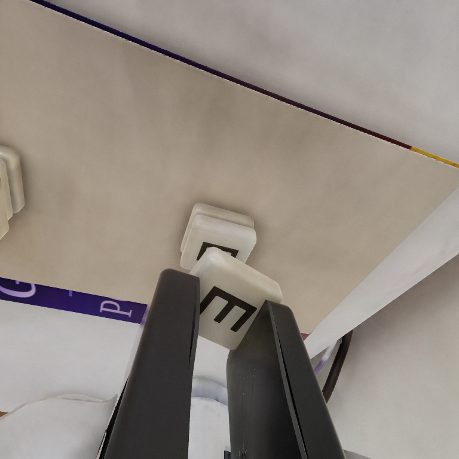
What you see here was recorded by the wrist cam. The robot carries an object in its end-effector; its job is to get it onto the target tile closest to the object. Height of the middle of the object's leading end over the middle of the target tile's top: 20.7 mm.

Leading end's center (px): (222, 294)
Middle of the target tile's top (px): (217, 255)
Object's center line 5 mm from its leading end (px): (223, 309)
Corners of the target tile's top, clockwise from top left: (194, 223), (259, 239), (235, 281), (178, 269)
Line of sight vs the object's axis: 39°
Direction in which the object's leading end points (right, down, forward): [-0.06, -0.43, 0.90]
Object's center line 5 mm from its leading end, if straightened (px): (222, 313)
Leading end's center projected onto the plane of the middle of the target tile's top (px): (222, 235)
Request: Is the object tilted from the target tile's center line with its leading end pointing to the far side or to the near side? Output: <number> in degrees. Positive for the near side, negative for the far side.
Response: -14
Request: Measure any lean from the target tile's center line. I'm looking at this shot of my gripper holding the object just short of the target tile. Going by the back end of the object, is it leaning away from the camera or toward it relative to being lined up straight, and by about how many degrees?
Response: Toward the camera, 14°
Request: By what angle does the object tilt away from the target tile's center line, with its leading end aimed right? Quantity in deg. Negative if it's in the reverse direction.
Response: -2
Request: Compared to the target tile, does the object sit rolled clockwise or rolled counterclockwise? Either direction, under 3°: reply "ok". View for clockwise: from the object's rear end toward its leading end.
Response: Clockwise
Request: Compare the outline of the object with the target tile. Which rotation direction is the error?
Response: Clockwise
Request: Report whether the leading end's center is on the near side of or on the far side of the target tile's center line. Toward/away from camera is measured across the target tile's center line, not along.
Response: Near side
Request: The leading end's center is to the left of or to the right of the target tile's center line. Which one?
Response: Right
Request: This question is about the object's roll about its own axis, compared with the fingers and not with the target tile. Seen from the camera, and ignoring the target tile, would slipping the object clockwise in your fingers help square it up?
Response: No
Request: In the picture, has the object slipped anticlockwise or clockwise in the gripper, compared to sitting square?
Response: clockwise
